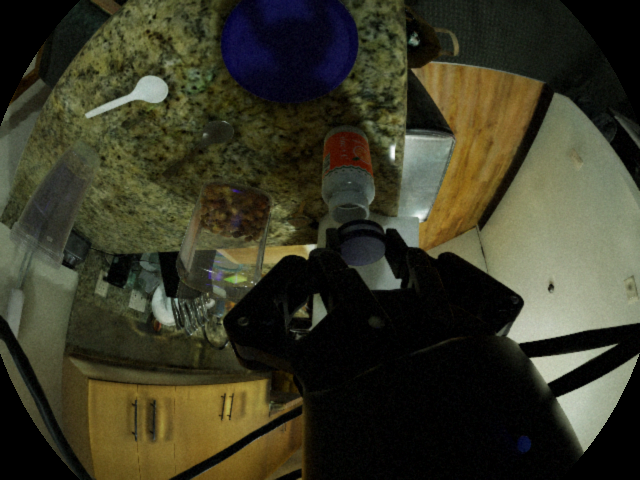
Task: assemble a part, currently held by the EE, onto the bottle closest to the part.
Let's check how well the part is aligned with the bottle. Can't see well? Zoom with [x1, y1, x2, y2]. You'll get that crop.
[300, 140, 410, 250]
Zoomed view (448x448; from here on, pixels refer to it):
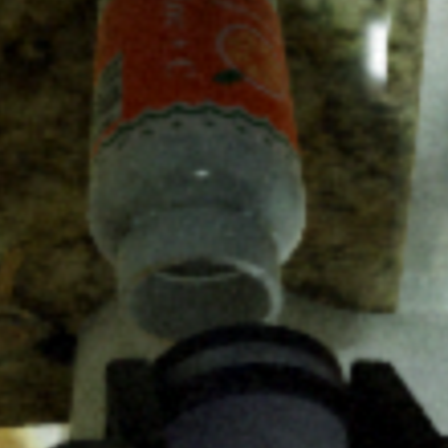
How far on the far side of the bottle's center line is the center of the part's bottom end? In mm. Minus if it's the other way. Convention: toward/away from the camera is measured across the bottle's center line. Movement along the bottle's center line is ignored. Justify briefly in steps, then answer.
Leading end at (241, 394), bottle at (199, 305)
Gap along the axis ≈ 28.2 mm
Pushed straight on, it lands at (235, 274)
Its miss has a component of 29.5 px to the near side
Scale that way ≈ 2.75 px/mm
Offset = 29.5 / 2.75 = 10.7 mm
So: -10.7
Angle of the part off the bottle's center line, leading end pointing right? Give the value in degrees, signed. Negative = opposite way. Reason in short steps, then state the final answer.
Leading end at (241, 394)
10 mm back along its center line: (246, 436)
If it were straight, that would be at (242, 442)
The difference has a component of 3.4 px right
At about 5.41 px/mm, that's 3.4 / 5.41 = 0.6 mm
Its tail end leans asin(0.6 / 10) = 3° that way, so its leading end points left
So: -3
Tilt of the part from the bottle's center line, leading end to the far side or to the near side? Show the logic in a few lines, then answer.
Leading end at (241, 394)
10 mm back along its center line: (246, 436)
If it were straight, that would be at (242, 442)
The difference has a component of 4.6 px to the near side
At about 2.42 px/mm, that's 4.6 / 2.42 = 1.9 mm
Its tail end leans asin(1.9 / 10) = 11° that way, so its leading end points to the far side
So: far side
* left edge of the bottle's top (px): (116, 308)
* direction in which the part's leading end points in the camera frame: [0.01, -0.77, 0.64]
